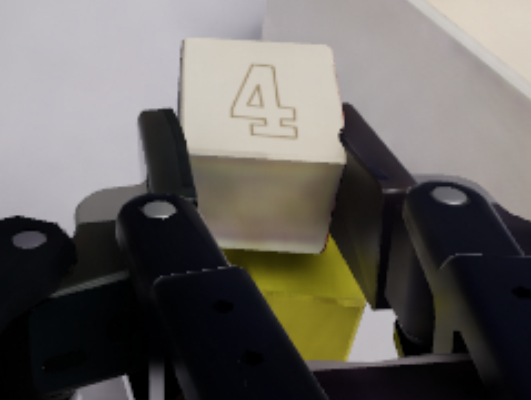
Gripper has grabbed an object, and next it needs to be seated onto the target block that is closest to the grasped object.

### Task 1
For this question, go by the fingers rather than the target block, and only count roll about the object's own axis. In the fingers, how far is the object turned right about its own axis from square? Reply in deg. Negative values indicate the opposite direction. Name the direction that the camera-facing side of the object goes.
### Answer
-7

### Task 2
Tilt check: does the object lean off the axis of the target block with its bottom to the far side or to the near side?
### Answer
far side

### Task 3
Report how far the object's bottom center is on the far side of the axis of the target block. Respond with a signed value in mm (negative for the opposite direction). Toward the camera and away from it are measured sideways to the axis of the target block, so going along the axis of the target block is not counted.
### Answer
+3

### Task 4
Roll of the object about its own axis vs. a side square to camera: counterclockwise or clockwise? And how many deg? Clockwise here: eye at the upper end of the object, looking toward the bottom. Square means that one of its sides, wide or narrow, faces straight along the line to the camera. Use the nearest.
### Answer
counterclockwise, 10°

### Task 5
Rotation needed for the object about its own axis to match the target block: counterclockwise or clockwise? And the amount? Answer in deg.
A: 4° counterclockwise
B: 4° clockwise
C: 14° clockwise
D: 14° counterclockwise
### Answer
B

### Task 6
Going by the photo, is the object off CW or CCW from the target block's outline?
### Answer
It's off 4° CCW.

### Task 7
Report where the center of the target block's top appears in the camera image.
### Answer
[287, 232]

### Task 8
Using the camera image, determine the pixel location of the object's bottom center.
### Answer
[245, 189]

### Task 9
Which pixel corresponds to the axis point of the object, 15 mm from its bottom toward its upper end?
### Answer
[253, 141]

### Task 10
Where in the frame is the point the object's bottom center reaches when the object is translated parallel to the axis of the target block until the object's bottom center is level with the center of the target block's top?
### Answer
[241, 210]

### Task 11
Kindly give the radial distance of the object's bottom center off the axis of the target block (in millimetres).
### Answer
10 mm
